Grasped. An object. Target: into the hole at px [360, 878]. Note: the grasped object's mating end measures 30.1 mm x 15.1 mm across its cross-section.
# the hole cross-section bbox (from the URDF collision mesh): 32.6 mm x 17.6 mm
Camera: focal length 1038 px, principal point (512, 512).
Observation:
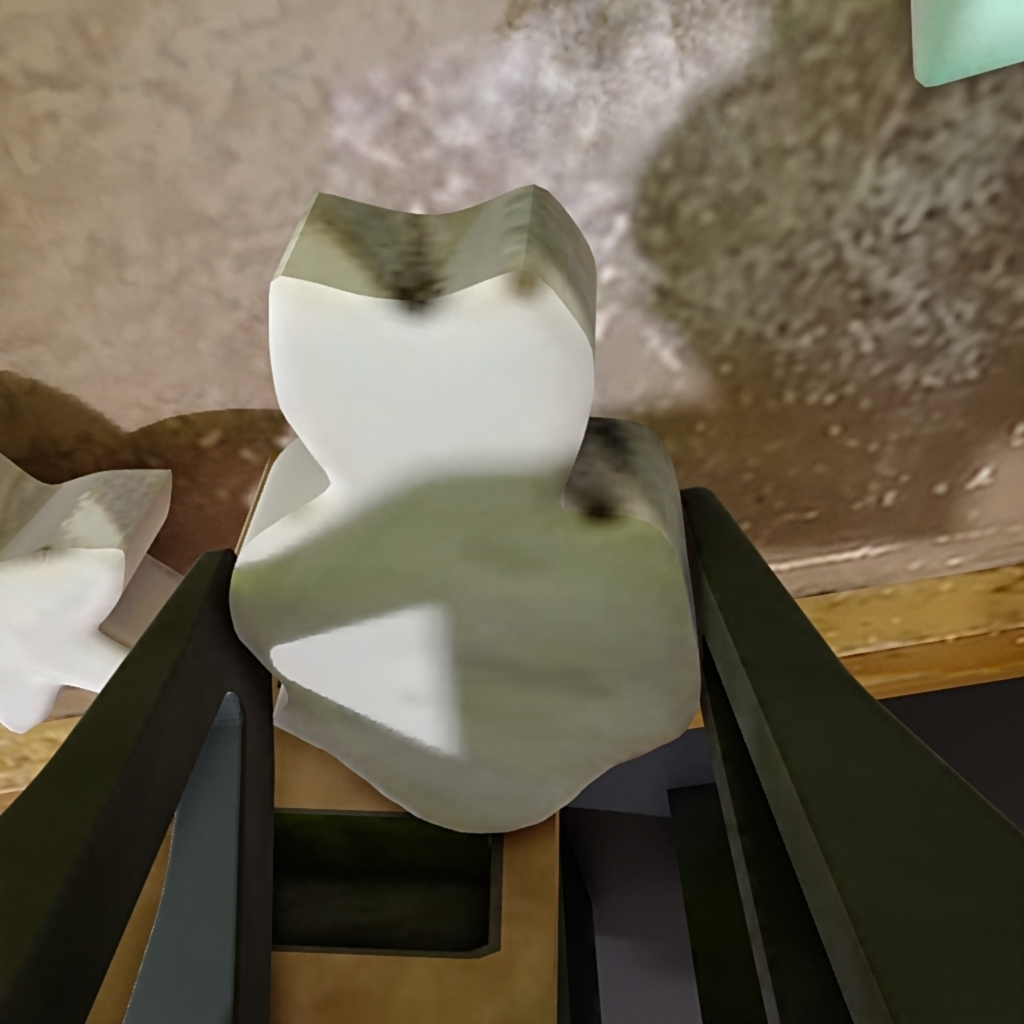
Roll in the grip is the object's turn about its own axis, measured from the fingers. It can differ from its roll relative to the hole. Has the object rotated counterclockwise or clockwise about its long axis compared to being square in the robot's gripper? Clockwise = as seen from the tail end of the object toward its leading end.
Clockwise

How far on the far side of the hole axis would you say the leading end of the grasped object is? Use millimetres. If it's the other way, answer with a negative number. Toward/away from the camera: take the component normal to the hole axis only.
+10

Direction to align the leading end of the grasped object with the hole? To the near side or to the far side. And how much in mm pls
10 mm to the near side

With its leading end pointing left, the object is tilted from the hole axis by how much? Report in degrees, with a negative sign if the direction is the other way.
-0.6

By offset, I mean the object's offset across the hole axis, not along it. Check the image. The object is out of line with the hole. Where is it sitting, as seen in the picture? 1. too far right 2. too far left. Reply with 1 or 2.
1

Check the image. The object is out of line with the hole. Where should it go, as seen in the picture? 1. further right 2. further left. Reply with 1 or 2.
2

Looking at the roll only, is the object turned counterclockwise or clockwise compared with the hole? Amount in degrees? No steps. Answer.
4.0° clockwise

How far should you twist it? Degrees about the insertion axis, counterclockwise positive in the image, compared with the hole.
+4.0

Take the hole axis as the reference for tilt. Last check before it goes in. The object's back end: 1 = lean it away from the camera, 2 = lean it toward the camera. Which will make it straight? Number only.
1

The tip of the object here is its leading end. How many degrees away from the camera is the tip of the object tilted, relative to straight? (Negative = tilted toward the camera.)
3.8°
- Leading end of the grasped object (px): (474, 786)
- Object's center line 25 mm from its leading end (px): (467, 671)
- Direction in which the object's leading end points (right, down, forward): [0.01, 0.71, 0.70]
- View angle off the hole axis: 30.9°

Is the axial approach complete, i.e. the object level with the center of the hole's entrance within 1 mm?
Yes
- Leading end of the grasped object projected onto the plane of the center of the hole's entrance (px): (474, 790)
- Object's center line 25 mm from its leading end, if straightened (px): (467, 660)
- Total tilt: 3.8°
